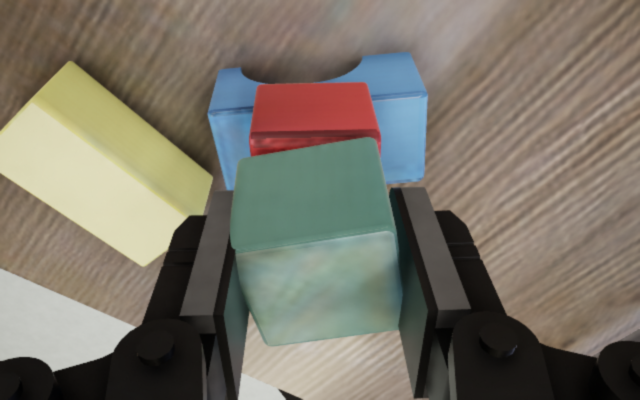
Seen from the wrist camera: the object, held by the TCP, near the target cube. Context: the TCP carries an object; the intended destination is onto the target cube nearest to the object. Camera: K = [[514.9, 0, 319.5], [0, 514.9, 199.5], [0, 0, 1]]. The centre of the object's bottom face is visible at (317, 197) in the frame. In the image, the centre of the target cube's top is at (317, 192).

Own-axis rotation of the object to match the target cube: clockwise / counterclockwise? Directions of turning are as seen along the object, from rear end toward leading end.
clockwise
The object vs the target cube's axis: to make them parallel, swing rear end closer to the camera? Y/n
yes
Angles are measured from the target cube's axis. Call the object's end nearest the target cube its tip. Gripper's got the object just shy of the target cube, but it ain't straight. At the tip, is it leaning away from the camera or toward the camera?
Toward
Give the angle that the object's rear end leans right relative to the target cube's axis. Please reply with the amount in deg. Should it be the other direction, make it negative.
0
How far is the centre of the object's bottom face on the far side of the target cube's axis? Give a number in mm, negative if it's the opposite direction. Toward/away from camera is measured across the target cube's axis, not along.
0.3
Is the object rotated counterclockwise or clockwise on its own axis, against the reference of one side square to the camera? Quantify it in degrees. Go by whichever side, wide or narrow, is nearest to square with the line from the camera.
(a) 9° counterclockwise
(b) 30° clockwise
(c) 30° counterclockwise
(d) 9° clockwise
a
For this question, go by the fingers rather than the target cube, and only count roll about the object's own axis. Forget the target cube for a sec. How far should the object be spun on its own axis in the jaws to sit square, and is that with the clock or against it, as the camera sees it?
10 degrees with the clock
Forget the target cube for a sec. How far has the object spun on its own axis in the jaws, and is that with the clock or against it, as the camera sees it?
10 degrees against the clock
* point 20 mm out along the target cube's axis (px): (319, 250)
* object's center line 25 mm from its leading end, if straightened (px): (320, 273)
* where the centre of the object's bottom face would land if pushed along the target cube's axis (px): (317, 193)
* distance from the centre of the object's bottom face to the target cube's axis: 0.3 mm
